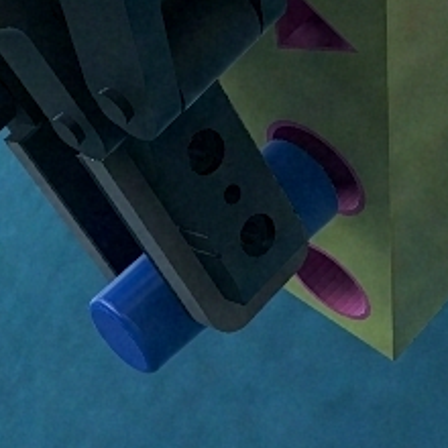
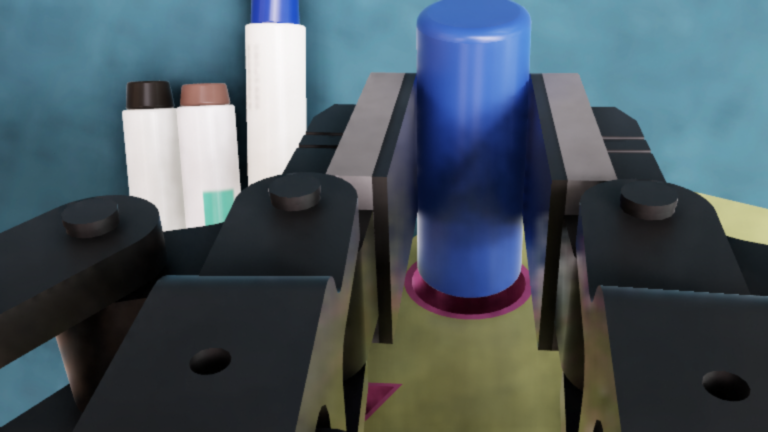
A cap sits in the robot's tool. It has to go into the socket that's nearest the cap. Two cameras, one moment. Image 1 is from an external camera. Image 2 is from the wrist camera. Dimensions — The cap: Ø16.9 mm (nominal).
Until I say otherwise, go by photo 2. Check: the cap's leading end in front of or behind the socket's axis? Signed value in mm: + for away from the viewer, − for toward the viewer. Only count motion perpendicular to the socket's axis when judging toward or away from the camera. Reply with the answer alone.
-0.4

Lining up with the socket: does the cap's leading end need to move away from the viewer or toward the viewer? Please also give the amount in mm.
Away, 0.4 mm

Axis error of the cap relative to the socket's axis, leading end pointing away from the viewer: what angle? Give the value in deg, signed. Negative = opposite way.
5

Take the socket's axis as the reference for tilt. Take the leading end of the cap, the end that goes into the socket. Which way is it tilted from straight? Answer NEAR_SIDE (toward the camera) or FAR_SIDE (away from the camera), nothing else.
FAR_SIDE

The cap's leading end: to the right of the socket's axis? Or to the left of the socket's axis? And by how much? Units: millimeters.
Right, 0.1 mm
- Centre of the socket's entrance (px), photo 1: x=315, y=168
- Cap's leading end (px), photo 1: x=301, y=179
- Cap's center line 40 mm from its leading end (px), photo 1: x=131, y=328
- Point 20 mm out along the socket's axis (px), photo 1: x=238, y=248
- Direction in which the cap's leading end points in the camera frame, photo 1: [0.71, -0.62, 0.33]
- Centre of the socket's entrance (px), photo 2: x=468, y=280
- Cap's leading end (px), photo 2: x=468, y=265
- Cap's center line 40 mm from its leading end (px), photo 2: x=473, y=31
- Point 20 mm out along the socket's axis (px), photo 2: x=470, y=173
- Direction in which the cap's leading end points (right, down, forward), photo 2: [0.05, 0.83, 0.56]
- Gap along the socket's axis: 3.3 mm
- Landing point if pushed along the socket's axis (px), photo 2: x=468, y=282
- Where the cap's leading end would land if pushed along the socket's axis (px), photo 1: x=313, y=167

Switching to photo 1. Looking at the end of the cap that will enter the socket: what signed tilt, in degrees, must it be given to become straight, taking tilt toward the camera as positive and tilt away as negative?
3°

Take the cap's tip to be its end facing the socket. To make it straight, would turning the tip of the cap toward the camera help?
Yes
